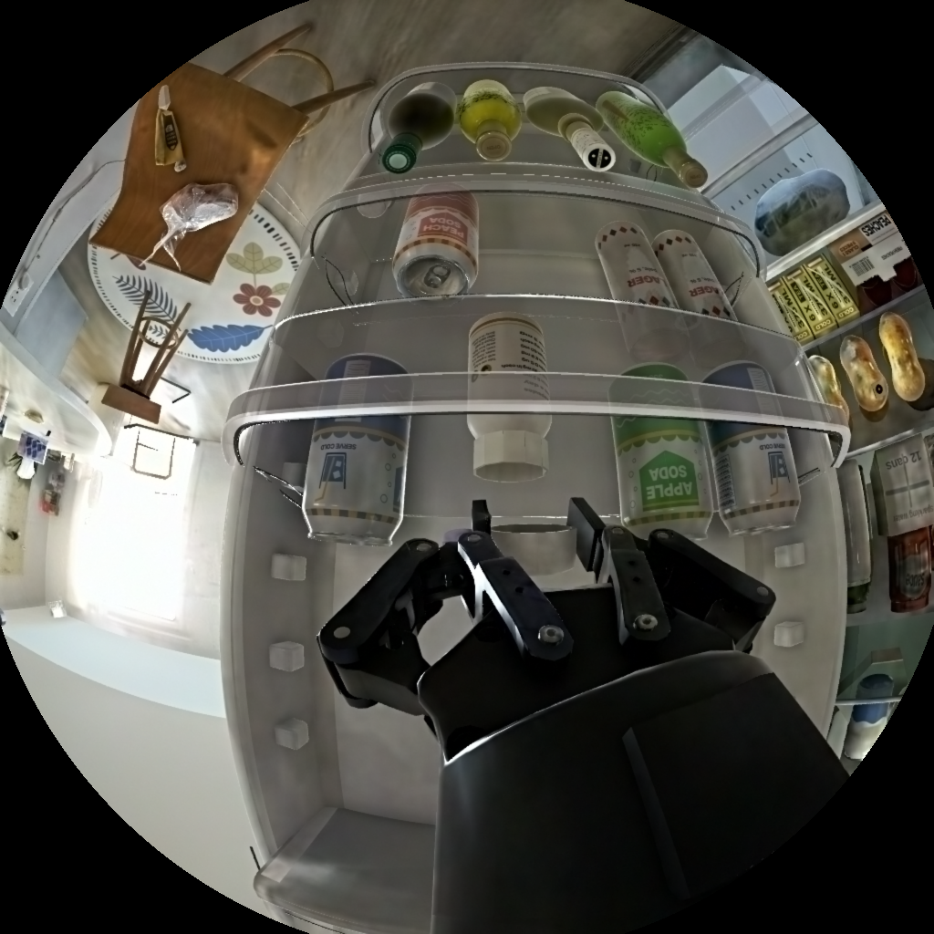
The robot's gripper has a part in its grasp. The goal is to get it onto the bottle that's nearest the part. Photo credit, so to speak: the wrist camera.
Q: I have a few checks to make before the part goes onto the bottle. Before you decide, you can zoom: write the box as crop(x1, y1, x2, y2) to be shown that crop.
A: crop(430, 410, 610, 590)
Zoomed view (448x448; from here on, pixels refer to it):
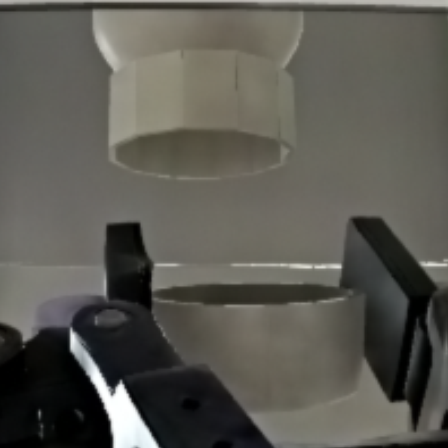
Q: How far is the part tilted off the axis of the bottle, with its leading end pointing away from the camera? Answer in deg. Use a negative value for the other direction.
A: -12
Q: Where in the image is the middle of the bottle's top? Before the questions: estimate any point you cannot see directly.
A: (201, 156)
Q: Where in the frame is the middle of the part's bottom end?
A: (250, 292)
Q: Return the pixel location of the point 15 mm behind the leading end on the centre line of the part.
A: (249, 369)
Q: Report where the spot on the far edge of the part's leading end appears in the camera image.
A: (247, 282)
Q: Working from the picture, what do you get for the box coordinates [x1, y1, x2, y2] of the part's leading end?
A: [136, 282, 365, 306]
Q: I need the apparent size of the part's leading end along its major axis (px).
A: 229 px
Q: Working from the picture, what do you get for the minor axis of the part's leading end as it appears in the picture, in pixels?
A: 24 px
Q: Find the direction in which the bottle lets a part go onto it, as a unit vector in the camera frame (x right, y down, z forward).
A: [0.03, -0.96, 0.28]
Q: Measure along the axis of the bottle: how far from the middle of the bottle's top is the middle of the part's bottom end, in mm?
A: 27.4 mm
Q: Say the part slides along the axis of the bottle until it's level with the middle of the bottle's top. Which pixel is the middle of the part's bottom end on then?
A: (248, 154)
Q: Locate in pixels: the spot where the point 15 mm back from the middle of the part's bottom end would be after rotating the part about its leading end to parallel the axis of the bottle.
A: (250, 370)
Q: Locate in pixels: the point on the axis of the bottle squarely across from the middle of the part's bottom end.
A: (201, 293)
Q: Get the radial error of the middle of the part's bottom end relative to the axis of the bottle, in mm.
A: 9.6 mm
